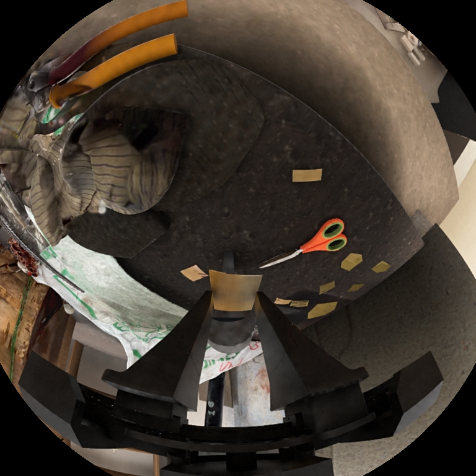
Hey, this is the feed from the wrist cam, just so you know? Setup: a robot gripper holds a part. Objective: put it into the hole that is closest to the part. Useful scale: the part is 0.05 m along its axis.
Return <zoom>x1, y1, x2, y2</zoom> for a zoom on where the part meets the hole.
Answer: <zoom>160, 250, 270, 360</zoom>
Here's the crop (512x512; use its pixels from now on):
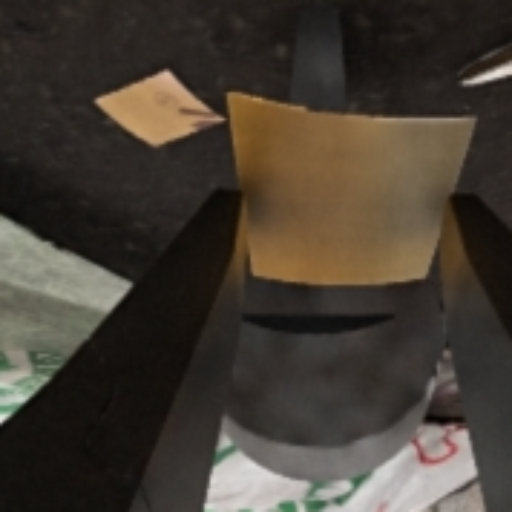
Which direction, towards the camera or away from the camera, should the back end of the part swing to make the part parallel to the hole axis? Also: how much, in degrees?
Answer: 0.0 degrees
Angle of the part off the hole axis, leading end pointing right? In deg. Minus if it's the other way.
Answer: -0.2
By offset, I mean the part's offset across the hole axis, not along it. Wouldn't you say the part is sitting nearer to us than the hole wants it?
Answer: Yes
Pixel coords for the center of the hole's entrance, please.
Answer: [314, 324]
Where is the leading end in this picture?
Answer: [339, 282]
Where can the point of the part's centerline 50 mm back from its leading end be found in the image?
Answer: [336, 98]
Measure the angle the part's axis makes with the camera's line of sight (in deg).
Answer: 24.1 degrees
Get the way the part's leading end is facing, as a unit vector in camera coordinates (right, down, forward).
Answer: [-0.01, 0.73, 0.69]
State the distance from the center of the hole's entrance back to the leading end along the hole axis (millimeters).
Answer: 29 mm
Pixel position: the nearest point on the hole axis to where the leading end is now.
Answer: [307, 261]
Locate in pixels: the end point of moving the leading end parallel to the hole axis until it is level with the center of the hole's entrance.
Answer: [341, 342]
